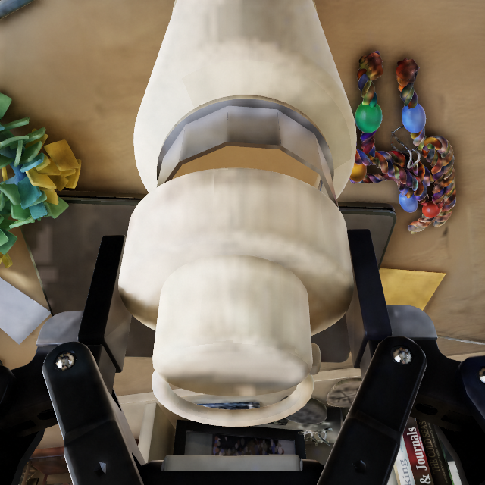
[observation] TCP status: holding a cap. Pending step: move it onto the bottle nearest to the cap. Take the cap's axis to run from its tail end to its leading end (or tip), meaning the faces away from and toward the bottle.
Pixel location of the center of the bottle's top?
(245,221)
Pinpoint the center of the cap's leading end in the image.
(237,239)
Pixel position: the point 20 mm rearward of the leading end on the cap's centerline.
(236,293)
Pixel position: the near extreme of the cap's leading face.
(236,165)
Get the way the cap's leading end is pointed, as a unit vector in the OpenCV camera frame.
[0.01, -0.83, 0.56]
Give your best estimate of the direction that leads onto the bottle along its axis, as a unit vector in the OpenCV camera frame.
[0.00, -0.68, 0.74]
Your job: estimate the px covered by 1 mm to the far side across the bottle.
2.2
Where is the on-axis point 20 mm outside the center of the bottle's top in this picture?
(245,263)
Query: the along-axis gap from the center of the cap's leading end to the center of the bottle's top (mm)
10 mm
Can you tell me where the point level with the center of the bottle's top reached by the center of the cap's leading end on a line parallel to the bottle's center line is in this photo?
(238,220)
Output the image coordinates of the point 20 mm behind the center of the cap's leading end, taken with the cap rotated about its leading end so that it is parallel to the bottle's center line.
(237,284)
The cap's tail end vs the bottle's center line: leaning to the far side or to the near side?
Far side
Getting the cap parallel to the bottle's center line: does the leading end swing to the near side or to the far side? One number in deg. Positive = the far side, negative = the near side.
13
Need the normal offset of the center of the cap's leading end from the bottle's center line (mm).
3 mm
